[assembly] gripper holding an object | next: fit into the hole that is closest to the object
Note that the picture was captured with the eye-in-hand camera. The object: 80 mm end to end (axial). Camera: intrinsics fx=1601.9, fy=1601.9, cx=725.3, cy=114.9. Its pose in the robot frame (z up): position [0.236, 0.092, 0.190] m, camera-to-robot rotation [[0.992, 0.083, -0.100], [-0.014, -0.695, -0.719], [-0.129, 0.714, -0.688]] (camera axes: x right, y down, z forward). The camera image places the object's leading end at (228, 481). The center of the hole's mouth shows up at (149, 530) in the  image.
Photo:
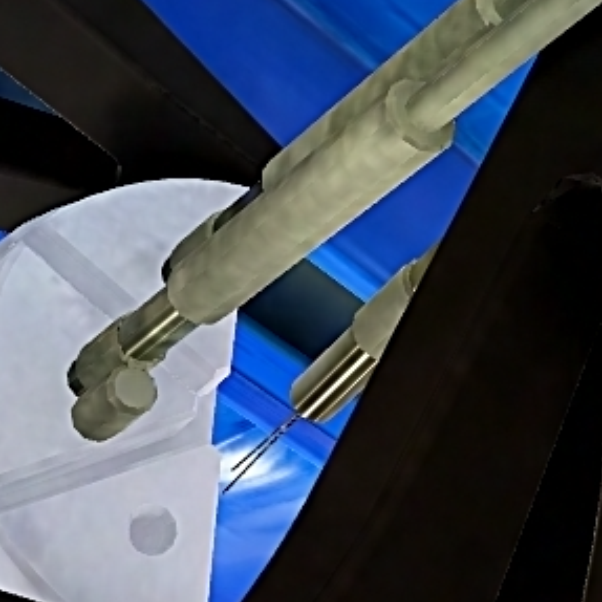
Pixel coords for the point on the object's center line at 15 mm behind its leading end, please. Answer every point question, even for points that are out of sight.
(343, 370)
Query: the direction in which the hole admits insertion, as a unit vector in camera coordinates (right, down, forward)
[-0.67, 0.44, 0.59]
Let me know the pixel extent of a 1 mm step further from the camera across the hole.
13.5
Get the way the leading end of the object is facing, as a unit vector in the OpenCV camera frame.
[-0.65, 0.59, 0.49]
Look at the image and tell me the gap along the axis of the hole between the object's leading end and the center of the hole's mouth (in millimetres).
7.2
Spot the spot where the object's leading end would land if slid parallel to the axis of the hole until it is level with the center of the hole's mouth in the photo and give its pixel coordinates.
(178, 512)
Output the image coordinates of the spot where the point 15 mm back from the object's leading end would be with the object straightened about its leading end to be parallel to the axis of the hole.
(344, 408)
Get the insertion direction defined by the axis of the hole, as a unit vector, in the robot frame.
[-0.69, -0.72, 0.00]
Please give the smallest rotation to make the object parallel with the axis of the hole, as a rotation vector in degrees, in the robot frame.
[7, -7, -3]
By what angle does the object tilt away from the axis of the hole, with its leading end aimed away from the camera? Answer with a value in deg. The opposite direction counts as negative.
-6
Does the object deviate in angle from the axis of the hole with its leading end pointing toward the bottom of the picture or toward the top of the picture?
down
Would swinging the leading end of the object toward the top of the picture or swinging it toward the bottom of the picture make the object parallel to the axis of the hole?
up
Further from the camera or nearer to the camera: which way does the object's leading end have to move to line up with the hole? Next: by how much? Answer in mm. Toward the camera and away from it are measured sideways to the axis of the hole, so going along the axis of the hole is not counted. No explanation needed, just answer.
2.6 mm nearer
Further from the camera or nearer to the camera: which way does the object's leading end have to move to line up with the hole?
nearer
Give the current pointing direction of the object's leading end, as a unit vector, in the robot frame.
[-0.64, -0.75, 0.17]
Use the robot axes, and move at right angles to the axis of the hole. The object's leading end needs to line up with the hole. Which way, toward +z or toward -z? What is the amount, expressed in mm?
2.1 mm +z
